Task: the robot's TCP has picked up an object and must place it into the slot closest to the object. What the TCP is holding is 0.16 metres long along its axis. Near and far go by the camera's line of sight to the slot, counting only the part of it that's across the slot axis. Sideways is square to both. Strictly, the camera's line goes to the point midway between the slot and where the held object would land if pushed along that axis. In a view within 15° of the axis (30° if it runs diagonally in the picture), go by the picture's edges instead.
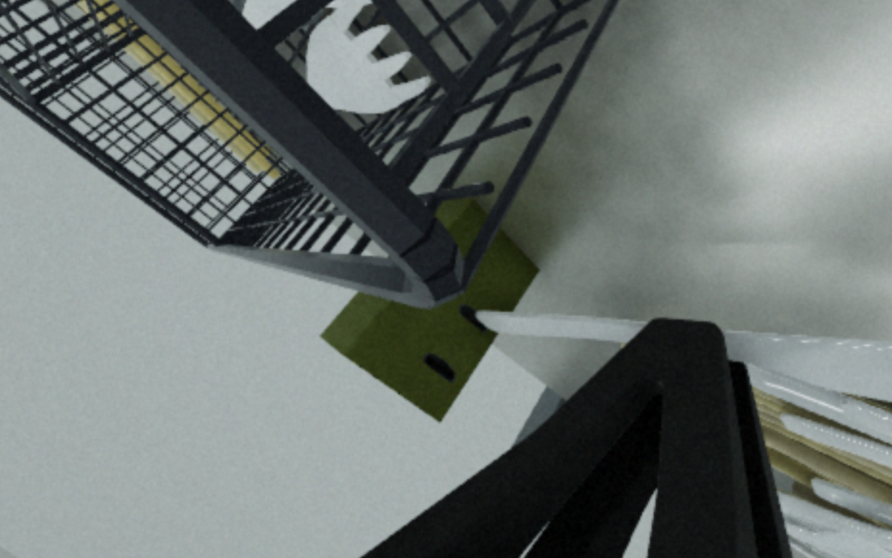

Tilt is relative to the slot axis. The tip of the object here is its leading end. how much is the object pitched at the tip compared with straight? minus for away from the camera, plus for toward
+2.7°
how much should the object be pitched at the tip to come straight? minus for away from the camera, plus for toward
-2.7°
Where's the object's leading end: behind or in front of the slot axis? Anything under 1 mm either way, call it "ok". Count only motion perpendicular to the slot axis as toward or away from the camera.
ok
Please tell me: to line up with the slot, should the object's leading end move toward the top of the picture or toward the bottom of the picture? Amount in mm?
0 mm
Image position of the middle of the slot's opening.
[474, 317]
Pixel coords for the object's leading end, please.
[483, 320]
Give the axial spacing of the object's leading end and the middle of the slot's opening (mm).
6
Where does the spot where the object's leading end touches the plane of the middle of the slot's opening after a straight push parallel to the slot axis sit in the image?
[473, 318]
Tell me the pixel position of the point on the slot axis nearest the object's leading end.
[484, 320]
